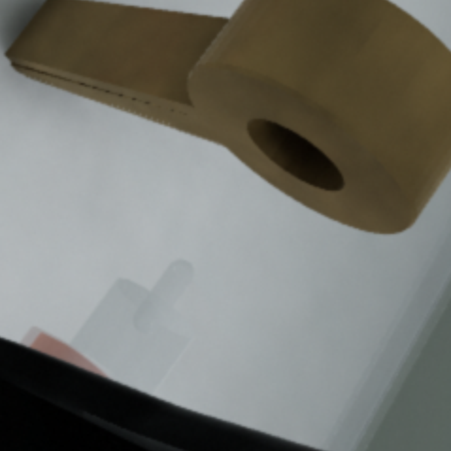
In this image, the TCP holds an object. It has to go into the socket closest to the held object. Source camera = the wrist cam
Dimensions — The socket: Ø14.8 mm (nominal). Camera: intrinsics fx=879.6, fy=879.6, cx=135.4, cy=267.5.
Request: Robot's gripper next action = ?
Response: Tilt the object's back end 8° to the far side, pivoting on its leading end. Shift the object 3.2 mm right and 3.7 mm to the near side. Then push it straight in.
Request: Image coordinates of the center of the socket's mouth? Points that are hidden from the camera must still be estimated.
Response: (294, 155)
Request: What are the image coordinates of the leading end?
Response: (188, 262)
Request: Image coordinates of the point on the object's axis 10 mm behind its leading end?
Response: (144, 322)
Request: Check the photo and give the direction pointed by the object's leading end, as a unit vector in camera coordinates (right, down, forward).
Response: [0.58, -0.77, 0.26]
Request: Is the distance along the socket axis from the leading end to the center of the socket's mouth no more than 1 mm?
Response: no
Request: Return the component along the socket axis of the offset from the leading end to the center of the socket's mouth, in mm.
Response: 18.8
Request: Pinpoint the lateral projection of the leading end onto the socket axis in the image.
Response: (211, 272)
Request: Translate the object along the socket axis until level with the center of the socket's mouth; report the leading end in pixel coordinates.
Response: (269, 149)
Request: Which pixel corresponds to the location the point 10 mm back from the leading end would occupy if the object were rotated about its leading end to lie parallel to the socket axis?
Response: (144, 323)
